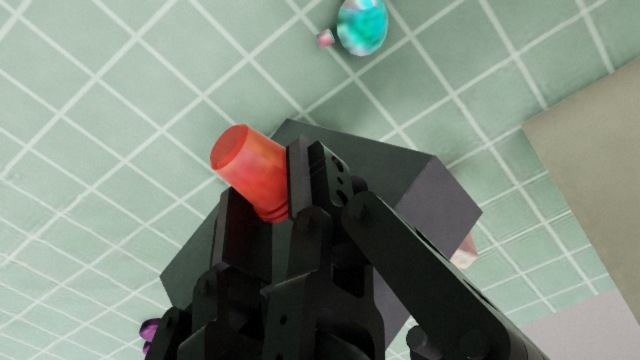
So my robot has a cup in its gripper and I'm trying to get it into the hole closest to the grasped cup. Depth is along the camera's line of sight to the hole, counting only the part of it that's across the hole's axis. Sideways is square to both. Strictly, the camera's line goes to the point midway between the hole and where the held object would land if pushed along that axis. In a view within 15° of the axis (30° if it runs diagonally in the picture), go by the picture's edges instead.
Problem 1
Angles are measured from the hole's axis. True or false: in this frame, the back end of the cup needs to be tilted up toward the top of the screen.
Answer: True
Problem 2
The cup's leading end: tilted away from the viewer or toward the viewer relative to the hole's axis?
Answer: away
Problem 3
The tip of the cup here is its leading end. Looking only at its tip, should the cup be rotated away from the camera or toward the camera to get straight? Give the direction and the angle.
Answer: Toward the camera, 4°
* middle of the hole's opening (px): (337, 205)
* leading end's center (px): (286, 188)
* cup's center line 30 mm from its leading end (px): (228, 146)
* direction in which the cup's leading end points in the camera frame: [0.64, 0.51, 0.57]
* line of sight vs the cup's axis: 58°
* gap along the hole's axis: 24.8 mm
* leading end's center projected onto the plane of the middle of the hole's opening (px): (327, 223)
